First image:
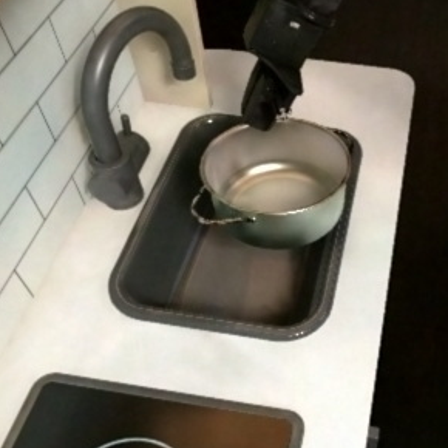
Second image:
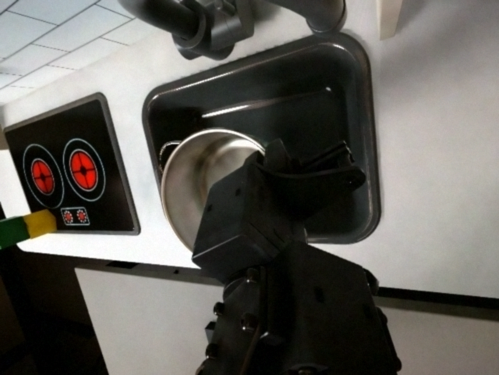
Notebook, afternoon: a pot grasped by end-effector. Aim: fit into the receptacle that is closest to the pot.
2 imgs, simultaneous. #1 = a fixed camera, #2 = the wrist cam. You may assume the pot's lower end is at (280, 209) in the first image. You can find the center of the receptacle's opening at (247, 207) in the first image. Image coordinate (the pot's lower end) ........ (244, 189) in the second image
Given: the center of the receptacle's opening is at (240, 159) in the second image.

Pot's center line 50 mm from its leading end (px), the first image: (276, 163)
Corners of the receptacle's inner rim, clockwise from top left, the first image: (196, 113), (357, 134), (314, 333), (107, 301)
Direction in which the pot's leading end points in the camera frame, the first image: [-0.02, 0.64, 0.77]
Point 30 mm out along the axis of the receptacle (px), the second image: (224, 164)
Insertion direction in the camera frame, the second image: [0.43, -0.24, 0.87]
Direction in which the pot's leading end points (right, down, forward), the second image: [0.37, -0.21, 0.90]
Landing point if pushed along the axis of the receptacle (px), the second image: (246, 188)
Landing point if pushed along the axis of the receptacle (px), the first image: (280, 212)

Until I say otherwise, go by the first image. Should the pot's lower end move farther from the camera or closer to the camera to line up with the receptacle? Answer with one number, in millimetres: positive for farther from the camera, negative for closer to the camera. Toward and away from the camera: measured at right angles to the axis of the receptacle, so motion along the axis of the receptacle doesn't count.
8

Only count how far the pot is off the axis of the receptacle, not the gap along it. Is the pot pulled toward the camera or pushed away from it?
pulled

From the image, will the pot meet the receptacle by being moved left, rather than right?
Yes

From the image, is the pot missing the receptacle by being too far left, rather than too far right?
No

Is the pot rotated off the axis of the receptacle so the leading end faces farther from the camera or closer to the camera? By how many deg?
Closer, 4°
